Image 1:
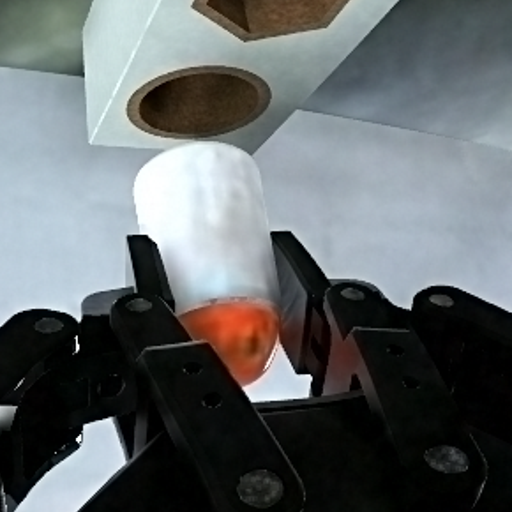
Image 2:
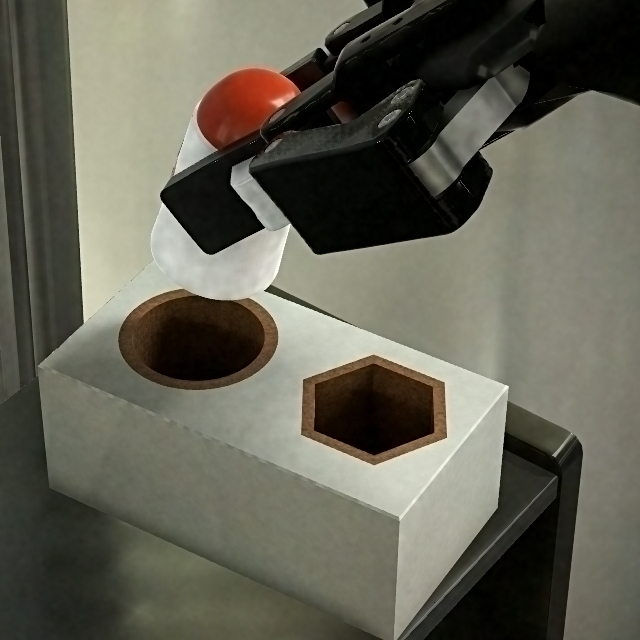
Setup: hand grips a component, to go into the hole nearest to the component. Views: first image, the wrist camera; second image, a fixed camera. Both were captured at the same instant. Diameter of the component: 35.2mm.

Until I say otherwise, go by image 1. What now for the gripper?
Swing the component's tail end 3° left and 15° away from the camera, pivoting on its leading end. Move the component 3.6 mm right and 4.0 mm away from the camera. Then push it straight in.
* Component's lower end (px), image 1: (195, 179)
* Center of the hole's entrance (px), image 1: (199, 105)
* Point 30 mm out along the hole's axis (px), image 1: (211, 199)
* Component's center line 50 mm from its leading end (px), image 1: (221, 345)
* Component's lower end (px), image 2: (213, 257)
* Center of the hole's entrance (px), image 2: (198, 337)
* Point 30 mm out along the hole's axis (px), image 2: (195, 250)
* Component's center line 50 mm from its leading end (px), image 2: (257, 115)
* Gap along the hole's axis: 25.1 mm
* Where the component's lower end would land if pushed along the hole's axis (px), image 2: (215, 329)
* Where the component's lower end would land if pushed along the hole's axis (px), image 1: (186, 100)
